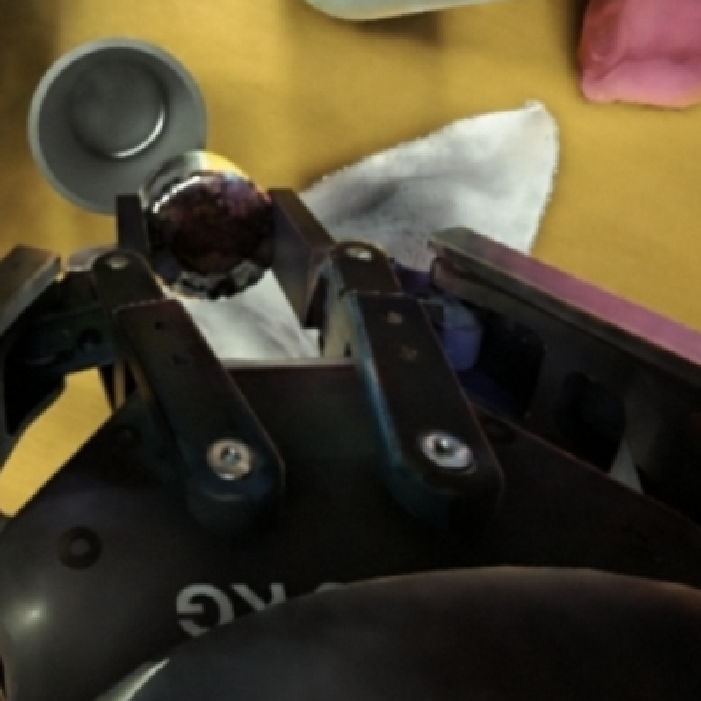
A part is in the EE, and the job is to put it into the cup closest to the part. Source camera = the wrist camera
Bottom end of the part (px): [194, 209]
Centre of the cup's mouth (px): [117, 129]
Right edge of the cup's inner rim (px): [198, 129]
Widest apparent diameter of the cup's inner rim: 161 px
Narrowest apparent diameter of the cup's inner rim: 158 px
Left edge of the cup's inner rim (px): [37, 129]
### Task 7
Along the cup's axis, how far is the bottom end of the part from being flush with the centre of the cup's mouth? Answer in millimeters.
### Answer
Hard to tell from nearly end-on: roughly 0 to 20 mm. A side view would settle it.
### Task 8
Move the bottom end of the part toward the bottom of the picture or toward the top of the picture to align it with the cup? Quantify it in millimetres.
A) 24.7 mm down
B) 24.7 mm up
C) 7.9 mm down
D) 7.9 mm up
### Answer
B
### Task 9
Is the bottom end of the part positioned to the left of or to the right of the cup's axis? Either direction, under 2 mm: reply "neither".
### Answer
Right
